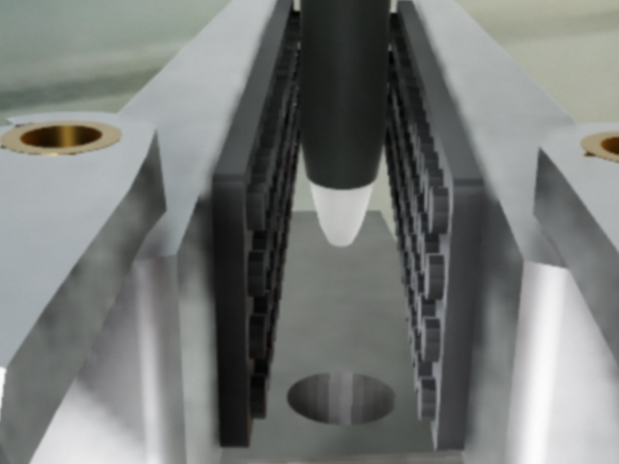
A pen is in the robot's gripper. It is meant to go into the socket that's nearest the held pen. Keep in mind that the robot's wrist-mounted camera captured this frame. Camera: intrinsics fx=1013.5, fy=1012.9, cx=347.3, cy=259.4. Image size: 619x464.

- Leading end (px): (340, 241)
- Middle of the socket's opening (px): (342, 397)
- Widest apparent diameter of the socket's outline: 111 px
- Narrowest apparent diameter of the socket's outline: 53 px
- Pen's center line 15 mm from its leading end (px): (342, 140)
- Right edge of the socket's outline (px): (397, 399)
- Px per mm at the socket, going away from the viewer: 3.2
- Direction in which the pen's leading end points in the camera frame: [-0.02, 0.87, 0.49]
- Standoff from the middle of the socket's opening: 25.2 mm
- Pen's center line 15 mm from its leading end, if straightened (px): (344, 135)
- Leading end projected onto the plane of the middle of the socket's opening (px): (334, 402)
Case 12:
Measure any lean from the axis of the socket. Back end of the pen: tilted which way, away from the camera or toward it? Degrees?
Toward the camera, 9°
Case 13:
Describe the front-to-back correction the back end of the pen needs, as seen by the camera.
Leaning away from the camera
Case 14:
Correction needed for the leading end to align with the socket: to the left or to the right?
Right
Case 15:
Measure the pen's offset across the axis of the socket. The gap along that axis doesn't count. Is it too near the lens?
Yes
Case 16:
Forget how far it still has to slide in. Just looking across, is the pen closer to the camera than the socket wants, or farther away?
closer
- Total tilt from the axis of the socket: 9°
